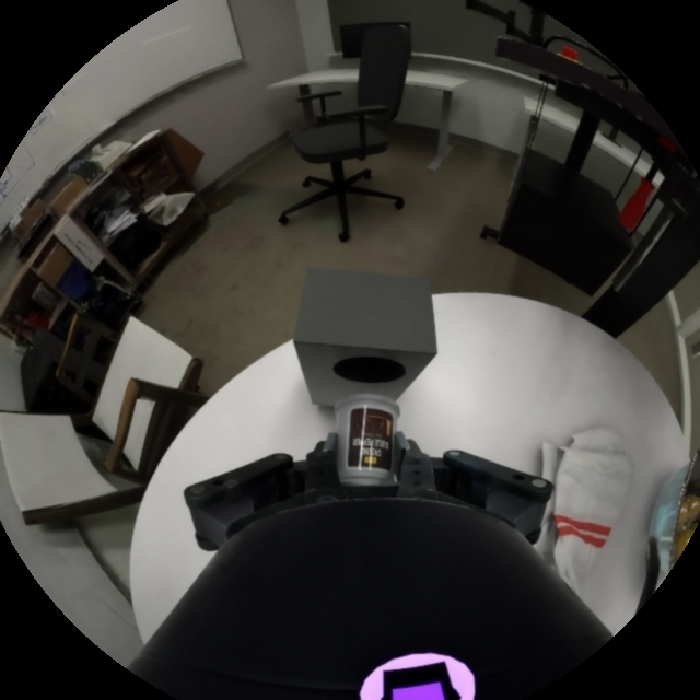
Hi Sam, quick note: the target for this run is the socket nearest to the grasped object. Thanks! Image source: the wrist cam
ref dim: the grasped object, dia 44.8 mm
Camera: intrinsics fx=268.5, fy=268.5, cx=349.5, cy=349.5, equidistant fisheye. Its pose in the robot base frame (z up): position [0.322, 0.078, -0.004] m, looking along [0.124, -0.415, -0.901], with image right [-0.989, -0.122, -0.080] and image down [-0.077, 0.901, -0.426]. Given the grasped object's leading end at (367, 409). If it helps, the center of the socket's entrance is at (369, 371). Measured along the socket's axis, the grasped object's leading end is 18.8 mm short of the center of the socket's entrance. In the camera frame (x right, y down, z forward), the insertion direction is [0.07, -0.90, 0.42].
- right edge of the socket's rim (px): (406, 372)
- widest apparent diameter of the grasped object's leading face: 65 px
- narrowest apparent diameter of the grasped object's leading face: 31 px
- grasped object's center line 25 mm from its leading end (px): (365, 444)
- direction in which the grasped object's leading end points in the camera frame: [0.08, -0.76, 0.64]
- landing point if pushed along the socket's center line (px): (368, 383)
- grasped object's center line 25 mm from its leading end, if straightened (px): (365, 446)
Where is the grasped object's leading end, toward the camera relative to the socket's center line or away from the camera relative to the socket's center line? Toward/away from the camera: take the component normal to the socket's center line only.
away
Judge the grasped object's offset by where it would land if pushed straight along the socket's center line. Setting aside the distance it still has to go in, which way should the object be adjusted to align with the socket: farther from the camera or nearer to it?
Nearer
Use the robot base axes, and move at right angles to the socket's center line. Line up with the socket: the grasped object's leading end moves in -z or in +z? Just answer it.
+z
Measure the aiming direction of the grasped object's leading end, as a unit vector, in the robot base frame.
[0.06, -0.96, -0.26]
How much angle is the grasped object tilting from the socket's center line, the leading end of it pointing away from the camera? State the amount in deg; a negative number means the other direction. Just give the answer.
15
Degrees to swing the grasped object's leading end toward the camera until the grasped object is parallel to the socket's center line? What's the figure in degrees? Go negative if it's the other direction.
15
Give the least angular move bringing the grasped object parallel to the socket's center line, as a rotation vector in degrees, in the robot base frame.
[-15, -1, 0]
